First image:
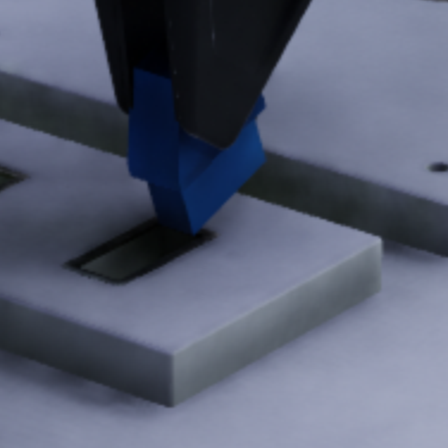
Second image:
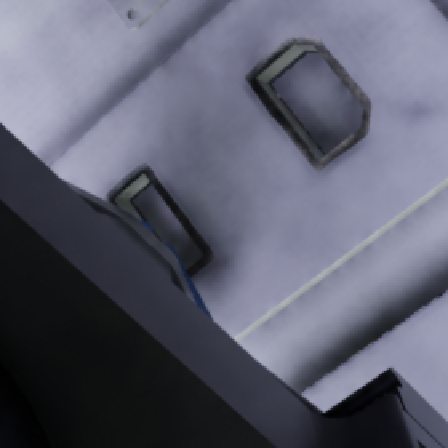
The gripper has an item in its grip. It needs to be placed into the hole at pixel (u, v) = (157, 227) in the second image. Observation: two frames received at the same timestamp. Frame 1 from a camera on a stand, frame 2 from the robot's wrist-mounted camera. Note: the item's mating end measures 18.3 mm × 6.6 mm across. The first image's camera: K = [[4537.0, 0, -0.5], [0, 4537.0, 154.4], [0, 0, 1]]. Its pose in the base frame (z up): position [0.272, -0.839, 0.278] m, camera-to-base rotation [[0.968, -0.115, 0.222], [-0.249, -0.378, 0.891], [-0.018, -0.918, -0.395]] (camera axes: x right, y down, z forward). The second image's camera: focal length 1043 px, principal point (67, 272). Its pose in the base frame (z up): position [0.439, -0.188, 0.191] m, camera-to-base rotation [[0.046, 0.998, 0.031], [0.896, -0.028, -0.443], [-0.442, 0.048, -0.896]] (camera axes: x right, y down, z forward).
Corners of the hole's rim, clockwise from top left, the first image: (73, 266), (160, 220), (205, 235), (119, 281)

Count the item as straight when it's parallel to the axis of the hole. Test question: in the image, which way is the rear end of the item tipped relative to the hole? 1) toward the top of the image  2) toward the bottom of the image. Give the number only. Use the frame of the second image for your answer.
1

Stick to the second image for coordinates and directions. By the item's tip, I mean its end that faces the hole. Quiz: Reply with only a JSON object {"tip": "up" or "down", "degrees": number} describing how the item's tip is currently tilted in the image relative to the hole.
{"tip": "down", "degrees": 16.7}
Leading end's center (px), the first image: (212, 192)
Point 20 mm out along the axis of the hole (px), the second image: (115, 228)

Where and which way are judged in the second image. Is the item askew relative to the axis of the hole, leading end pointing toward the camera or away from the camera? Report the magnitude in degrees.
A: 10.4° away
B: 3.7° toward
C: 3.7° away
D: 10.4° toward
D

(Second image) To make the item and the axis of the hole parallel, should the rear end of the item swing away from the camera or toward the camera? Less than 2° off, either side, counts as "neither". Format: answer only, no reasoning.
Toward
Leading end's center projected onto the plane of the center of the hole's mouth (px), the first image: (212, 223)
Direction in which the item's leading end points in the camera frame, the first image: [0.24, 0.76, 0.60]

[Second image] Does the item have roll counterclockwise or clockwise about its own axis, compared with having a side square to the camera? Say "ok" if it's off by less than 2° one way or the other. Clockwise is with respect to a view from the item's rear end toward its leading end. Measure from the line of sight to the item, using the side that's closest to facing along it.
Clockwise

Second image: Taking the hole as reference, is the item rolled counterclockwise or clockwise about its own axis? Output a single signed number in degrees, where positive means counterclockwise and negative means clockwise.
-0.8

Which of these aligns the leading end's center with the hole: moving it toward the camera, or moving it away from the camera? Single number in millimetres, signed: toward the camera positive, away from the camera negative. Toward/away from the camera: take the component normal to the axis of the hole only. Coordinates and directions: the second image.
-5

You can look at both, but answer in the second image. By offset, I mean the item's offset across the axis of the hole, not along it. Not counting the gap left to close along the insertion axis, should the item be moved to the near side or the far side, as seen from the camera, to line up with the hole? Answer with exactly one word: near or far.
far
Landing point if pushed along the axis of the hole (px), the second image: (190, 293)
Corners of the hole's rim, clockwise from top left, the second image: (111, 199), (143, 171), (205, 255), (171, 282)
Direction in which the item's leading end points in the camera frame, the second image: [0.60, 0.22, 0.77]
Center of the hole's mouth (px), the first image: (140, 250)
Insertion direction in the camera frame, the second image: [0.44, -0.05, 0.90]

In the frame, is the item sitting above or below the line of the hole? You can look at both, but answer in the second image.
Below

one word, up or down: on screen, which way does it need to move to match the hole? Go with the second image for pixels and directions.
up
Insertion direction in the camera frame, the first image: [0.02, 0.92, 0.40]
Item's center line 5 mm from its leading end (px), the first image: (205, 166)
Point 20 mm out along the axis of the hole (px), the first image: (139, 124)
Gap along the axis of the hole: 5 mm
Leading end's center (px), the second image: (180, 295)

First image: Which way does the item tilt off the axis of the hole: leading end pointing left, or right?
Right

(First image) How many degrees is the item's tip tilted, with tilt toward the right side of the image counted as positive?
12.1°
